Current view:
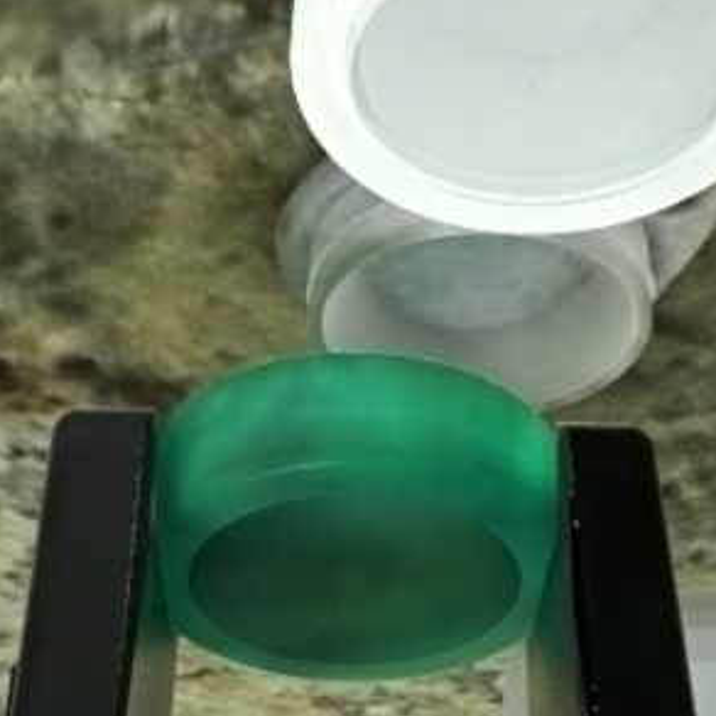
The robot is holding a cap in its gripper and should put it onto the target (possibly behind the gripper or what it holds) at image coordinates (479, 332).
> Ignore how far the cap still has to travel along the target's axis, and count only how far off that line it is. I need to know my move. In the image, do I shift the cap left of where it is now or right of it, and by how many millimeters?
Right of it, 9.2 mm
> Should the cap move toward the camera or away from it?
away
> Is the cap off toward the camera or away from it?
toward
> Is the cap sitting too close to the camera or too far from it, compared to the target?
Too close
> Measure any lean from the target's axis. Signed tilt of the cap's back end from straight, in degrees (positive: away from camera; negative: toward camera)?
-6°
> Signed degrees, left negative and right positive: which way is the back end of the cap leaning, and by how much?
+2°
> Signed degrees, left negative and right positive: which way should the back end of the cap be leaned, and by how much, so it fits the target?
-2°
